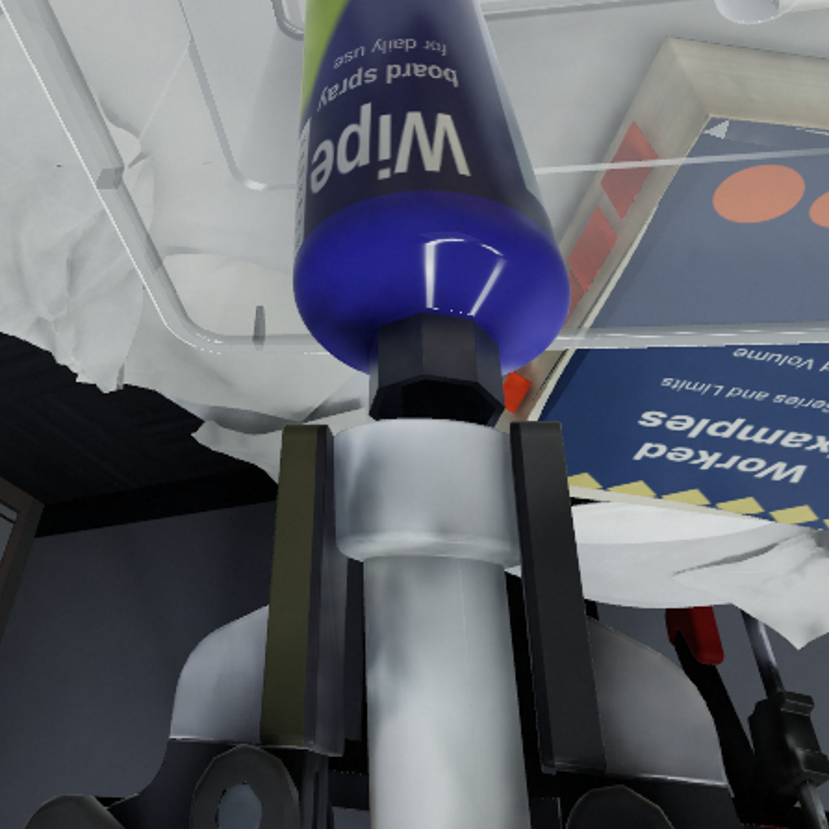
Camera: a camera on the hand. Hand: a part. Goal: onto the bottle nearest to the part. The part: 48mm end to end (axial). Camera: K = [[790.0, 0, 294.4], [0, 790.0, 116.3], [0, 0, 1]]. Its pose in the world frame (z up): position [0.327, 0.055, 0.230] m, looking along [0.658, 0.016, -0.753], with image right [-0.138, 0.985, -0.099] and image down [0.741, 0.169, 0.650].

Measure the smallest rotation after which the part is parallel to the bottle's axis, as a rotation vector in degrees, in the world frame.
[4, -13, 0]

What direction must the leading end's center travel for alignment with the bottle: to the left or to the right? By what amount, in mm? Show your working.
Leading end at (424, 443), bottle at (435, 411)
Gap along the axis ≈ 9.7 mm
Pushed straight on, it lands at (423, 385)
Its miss has a component of 11.1 px to the left
Scale that way ≈ 6.18 px/mm
Offset = 11.1 / 6.18 = 1.8 mm
So: 1.8 mm right

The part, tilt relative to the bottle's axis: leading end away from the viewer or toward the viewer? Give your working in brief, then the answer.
If it were straight, the part would be seen about 63° from end-on
It's seen about 76° from end-on
Its rear end leans 76 - 63 = 13° away from the viewer, so its leading end points toward the viewer
So: Toward

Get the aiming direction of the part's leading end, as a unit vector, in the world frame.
[-0.22, -0.07, -0.97]

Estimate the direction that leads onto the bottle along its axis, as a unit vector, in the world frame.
[0.00, 0.00, -1.00]

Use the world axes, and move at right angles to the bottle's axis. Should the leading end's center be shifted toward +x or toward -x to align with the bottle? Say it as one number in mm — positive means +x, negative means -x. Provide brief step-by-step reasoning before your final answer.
Move to the right ≈ 1.8 mm, along [-0.26, 0.97, 0.00]
Move away from the viewer ≈ 7.9 mm, along [0.97, 0.26, 0.00]
x: 1.8 × -0.26 + 7.9 × 0.97 = 7.2 mm
So: 7.2

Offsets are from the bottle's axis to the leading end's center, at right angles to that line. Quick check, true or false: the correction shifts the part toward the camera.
False
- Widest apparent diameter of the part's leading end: 187 px
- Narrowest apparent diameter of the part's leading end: 48 px
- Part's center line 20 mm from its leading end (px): (429, 596)
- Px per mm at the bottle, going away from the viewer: 3.1
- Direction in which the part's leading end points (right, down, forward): [0.06, -0.81, 0.59]
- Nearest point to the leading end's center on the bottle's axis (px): (437, 468)
